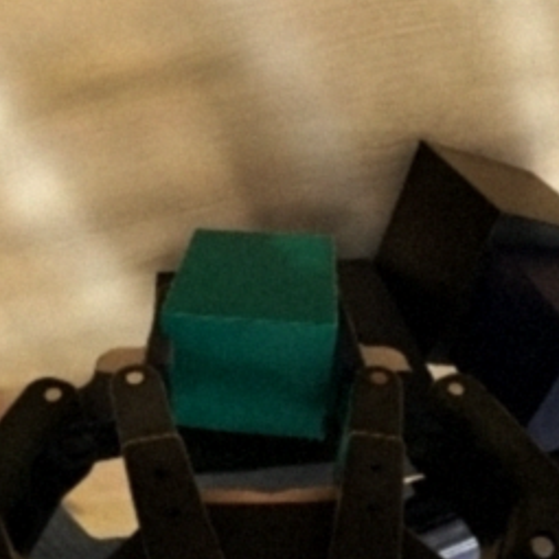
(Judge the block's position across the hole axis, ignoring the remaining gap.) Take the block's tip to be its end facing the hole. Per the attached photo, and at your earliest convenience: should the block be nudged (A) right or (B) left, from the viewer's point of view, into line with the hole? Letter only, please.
A
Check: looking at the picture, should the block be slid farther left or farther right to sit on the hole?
Farther right
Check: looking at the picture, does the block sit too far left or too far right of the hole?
Too far left
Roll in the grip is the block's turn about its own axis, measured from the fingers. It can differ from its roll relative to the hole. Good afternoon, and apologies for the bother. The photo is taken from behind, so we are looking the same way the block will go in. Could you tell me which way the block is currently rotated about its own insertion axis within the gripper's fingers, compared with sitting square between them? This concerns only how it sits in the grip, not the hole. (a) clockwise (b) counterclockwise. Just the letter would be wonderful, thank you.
a
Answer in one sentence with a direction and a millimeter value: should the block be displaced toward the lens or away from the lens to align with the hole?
It should be displaced 3.8 mm away from the lens.
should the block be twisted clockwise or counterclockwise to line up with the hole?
counterclockwise
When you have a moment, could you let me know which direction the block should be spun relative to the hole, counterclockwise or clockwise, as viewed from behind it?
Counterclockwise
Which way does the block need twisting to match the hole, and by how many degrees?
Counterclockwise, 13°
